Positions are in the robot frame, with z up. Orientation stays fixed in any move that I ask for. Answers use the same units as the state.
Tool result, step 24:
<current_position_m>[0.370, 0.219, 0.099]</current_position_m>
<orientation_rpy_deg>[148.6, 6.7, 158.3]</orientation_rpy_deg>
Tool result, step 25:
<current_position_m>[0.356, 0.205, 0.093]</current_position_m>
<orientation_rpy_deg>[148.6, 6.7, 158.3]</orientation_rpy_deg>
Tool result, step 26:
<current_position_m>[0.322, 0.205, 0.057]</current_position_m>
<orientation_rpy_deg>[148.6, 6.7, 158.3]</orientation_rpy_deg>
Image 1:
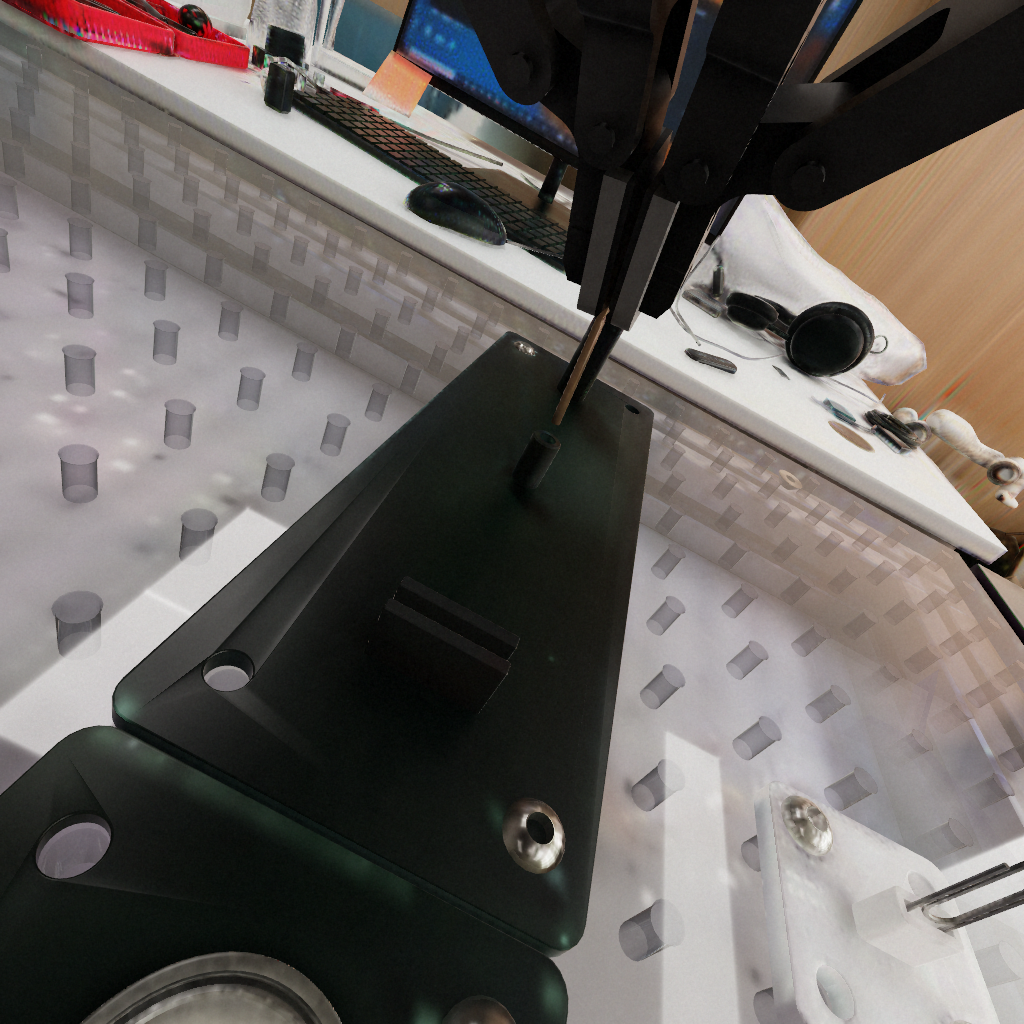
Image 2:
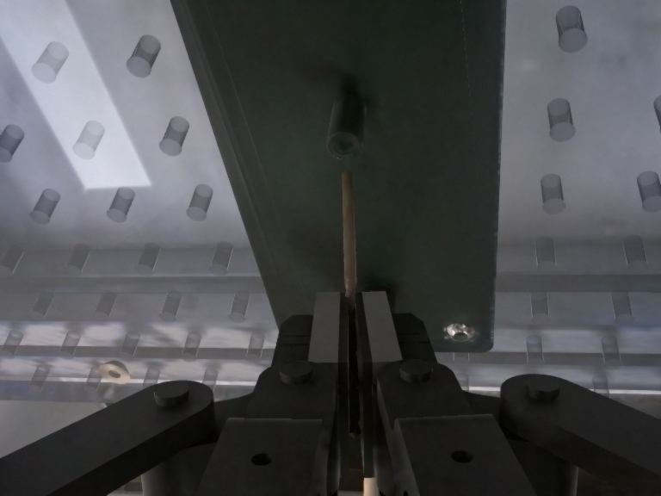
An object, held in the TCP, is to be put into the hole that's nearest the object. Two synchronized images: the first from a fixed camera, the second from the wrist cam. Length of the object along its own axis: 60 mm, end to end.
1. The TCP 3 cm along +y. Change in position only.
[0.000, 0.030, 0.000]
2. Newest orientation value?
[148.6, 6.7, 158.3]
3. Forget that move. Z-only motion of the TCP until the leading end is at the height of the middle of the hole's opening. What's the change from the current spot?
[0.000, 0.000, -0.002]
